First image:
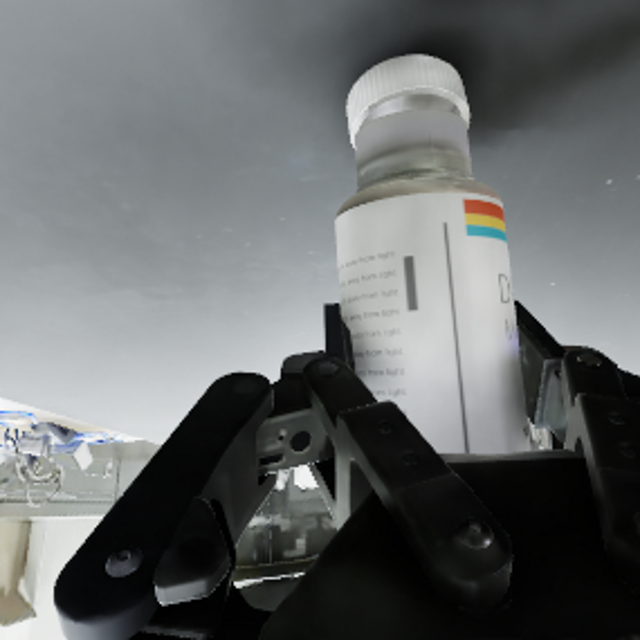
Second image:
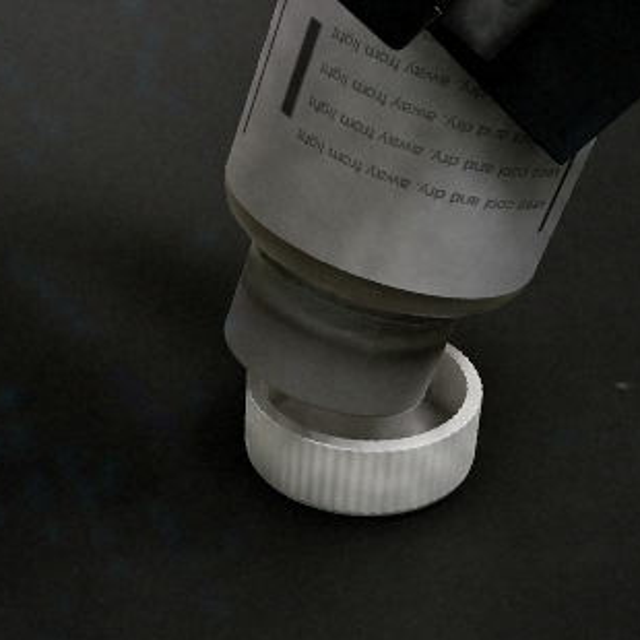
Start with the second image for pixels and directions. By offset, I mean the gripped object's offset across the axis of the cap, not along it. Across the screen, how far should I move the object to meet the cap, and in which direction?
6.6 mm to the right
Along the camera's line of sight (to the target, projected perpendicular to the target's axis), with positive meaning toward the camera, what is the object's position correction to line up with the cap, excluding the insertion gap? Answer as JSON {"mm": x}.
{"mm": -4.7}
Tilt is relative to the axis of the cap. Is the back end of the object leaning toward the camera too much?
No
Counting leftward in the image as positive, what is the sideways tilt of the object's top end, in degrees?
-15.5°
